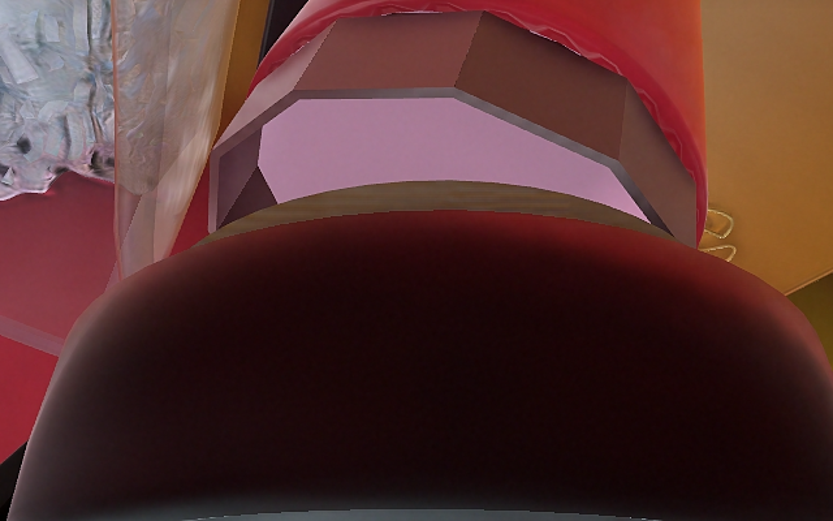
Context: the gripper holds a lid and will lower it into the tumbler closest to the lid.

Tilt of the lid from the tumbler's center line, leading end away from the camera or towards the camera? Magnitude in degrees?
towards, 1°
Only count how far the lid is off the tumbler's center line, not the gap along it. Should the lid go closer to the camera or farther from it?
Farther
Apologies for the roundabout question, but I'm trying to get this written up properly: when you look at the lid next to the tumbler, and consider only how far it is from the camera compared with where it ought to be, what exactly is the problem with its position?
It's too close to the camera
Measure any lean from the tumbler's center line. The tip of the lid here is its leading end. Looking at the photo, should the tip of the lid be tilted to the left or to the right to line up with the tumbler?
To the right.
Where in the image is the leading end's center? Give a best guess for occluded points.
[435, 362]
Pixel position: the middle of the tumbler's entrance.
[432, 286]
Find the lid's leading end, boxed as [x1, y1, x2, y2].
[150, 181, 730, 446]
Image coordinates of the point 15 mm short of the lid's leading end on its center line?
[434, 478]
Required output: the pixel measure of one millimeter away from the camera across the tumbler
3.5
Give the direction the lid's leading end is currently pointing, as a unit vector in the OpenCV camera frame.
[0.02, -0.83, 0.56]
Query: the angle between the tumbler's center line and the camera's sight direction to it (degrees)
56°
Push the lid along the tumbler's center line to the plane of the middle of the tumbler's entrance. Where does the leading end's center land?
[463, 262]
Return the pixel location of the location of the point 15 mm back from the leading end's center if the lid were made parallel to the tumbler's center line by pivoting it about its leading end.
[404, 472]
